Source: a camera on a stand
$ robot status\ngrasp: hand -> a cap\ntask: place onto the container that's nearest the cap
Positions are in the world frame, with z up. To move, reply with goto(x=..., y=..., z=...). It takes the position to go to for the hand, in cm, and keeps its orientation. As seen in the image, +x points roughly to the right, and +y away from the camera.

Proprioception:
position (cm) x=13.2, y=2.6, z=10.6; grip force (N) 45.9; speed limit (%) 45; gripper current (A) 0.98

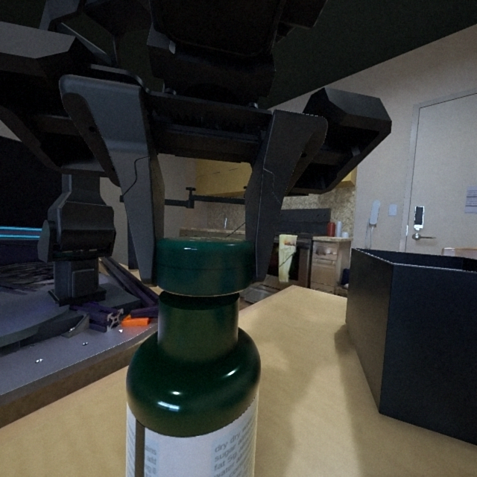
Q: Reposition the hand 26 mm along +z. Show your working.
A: Now at x=13.2, y=2.6, z=10.6
Move by x=0.0, y=0.0, z=2.6
x: 13.2 + 0.0 = 13.2
y: 2.6 + 0.0 = 2.6
z: 10.6 + 2.6 = 13.2
Answer: goto(x=13.2, y=2.6, z=13.2)
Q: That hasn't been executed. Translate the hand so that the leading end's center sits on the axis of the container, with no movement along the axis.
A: goto(x=13.0, y=2.0, z=10.6)
